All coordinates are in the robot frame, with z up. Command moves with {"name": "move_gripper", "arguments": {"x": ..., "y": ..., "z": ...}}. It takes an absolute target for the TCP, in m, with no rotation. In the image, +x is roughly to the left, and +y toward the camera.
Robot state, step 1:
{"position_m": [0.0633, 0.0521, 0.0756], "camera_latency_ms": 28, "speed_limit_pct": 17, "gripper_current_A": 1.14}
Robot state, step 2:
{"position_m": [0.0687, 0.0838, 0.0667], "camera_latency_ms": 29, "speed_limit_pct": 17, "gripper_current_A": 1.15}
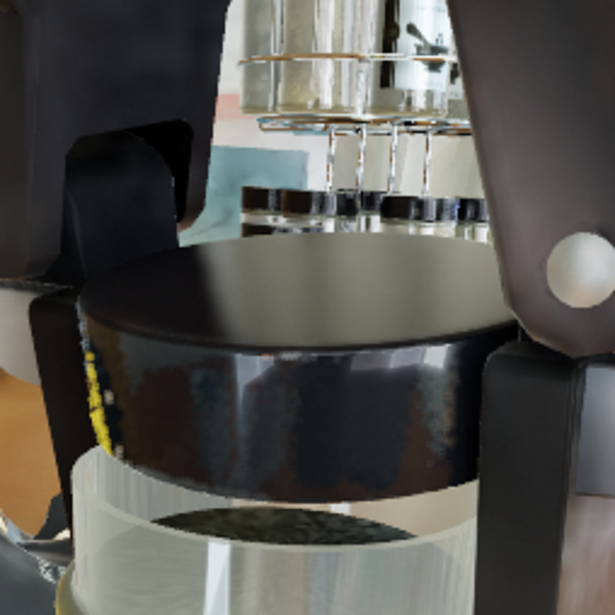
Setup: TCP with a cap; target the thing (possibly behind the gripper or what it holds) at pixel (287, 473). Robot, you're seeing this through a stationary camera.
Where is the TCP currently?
[0.0687, 0.0838, 0.0667]
